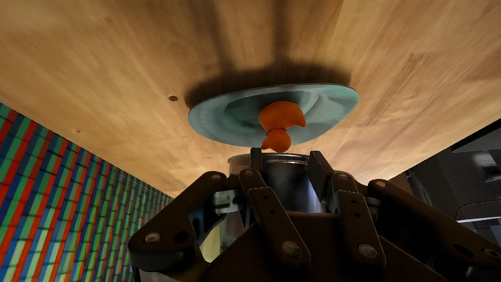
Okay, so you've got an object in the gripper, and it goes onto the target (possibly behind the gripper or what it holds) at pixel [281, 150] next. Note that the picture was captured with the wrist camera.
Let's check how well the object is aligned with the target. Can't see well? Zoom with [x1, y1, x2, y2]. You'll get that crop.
[190, 80, 340, 230]
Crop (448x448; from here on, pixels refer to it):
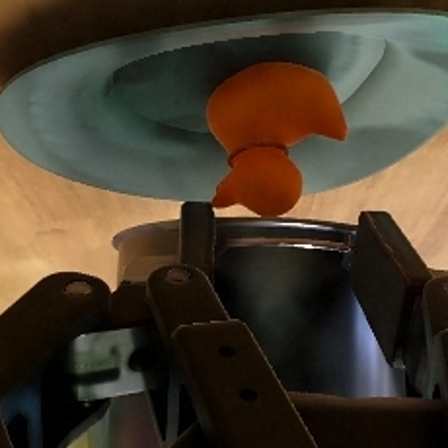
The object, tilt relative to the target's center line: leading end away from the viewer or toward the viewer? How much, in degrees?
toward, 9°
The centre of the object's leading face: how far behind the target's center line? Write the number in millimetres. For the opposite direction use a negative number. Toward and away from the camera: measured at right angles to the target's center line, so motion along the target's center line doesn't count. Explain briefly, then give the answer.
Leading end at x=256, y=246, target at x=273, y=211
Gap along the axis ≈ 12.4 mm
Pushed straight on, it lands at x=251, y=212
Its miss has a component of 2.6 px toward the viewer
Scale that way ≈ 1.13 px/mm
Offset = 2.6 / 1.13 = 2.3 mm
Answer: -2.3
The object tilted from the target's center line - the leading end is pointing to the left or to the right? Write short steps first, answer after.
Leading end at x=256, y=246
20 mm back along its center line: x=255, y=307
If it were straight, that would be at x=264, y=305
The difference has a component of 9.7 px to the left
At about 3.12 px/mm, that's 9.7 / 3.12 = 3.1 mm
Its back end leans asin(3.1 / 20) = 9° that way, so its leading end points to the right
Answer: right
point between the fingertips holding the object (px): x=280, y=238
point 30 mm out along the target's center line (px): x=287, y=297
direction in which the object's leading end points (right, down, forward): [0.04, -0.96, 0.27]
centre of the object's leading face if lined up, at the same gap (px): x=278, y=245
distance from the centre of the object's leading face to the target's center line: 7.8 mm
